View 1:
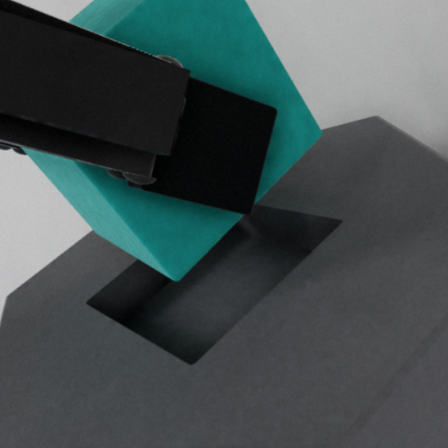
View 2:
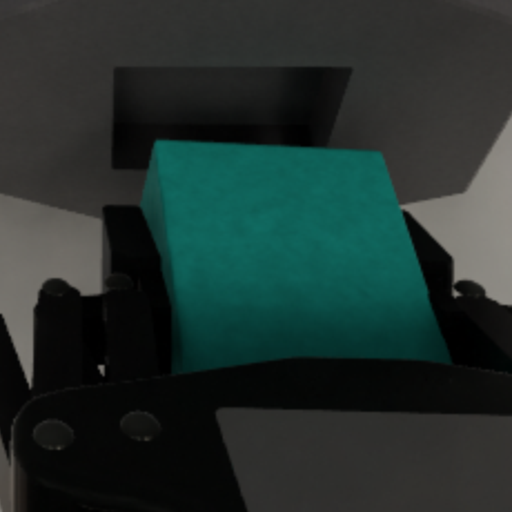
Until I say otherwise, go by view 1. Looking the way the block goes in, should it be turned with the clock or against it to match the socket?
Against it
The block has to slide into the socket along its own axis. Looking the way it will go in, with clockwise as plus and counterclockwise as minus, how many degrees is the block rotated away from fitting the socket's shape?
+6.4°
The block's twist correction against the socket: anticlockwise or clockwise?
The twist correction is anticlockwise.
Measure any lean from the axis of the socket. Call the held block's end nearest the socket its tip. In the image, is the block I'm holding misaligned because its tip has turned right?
Yes
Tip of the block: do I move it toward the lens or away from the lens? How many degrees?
Toward the lens, 2.5°
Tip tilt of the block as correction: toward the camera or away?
As correction, the tip should be tilted 2.5° toward the camera.
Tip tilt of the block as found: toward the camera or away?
As found, the tip is tilted 2.5° away from the camera.
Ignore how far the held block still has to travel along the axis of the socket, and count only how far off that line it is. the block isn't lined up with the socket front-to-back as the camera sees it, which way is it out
back, away from the camera
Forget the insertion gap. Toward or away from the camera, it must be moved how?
Toward the camera
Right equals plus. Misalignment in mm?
6.2 mm
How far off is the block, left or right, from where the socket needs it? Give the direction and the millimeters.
6.2 mm right
